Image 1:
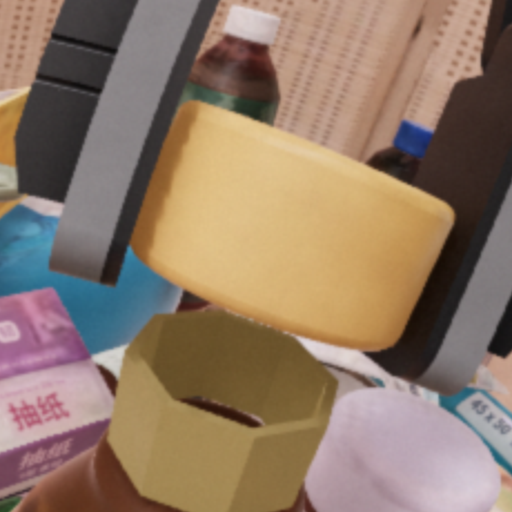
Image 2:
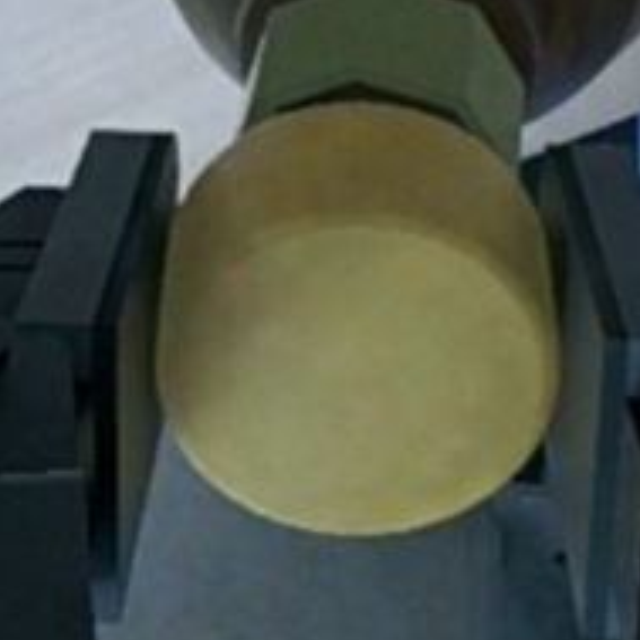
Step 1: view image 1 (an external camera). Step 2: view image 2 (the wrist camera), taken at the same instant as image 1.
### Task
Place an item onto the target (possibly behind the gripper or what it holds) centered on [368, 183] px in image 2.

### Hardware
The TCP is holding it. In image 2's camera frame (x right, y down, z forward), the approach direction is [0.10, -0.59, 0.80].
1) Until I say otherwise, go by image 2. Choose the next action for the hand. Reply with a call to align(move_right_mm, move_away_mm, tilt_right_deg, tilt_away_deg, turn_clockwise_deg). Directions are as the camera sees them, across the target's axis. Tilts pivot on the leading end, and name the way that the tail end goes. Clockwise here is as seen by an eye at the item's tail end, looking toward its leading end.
align(0.0, 0.4, -5, 12, 0)
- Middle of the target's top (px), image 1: (236,365)
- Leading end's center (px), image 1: (262,287)
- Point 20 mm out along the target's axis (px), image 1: (291,205)
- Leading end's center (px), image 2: (356,262)
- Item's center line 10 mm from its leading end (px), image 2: (356,334)
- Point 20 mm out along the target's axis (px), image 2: (342,356)
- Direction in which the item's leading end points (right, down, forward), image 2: [-0.01, -0.43, 0.90]
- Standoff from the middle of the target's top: 10.0 mm
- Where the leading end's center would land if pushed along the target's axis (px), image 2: (368,179)
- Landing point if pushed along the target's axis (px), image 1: (236,363)
